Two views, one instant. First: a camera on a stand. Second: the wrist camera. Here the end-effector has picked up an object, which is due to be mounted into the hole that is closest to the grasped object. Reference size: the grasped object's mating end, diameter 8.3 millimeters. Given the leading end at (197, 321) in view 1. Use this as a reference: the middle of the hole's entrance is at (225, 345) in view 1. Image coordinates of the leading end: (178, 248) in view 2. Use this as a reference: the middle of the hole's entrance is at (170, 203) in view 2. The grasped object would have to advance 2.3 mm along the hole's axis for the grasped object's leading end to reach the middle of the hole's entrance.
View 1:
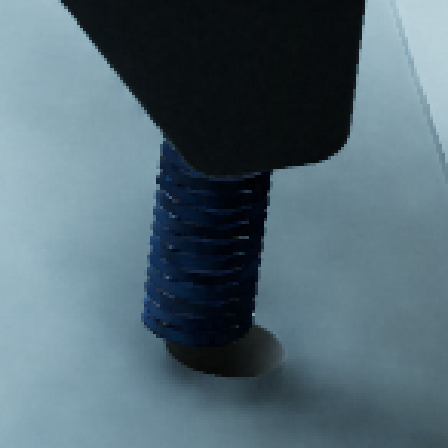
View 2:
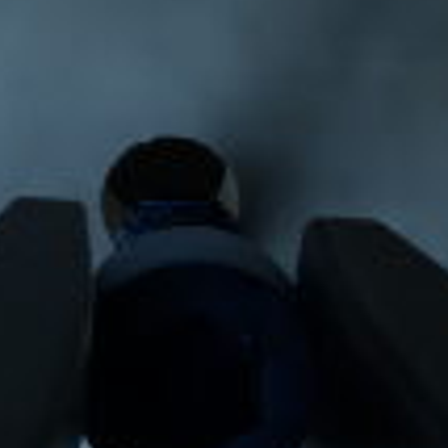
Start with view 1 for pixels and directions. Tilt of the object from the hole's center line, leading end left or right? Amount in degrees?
1° right
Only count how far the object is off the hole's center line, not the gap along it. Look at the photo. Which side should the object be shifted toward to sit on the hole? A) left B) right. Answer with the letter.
B
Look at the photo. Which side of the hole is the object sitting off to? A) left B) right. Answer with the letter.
A
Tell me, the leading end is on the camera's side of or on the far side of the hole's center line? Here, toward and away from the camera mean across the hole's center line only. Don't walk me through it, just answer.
Camera's side
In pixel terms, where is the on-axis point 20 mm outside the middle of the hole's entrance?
(258, 109)
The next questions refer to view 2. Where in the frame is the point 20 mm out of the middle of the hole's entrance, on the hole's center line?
(179, 278)
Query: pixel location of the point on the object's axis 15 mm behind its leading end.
(186, 312)
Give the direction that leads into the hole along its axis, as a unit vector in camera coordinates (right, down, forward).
[0.04, -0.07, 1.00]
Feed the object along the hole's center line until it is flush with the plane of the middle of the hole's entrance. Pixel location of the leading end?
(177, 240)
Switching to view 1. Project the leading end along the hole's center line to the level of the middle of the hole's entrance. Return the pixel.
(193, 347)
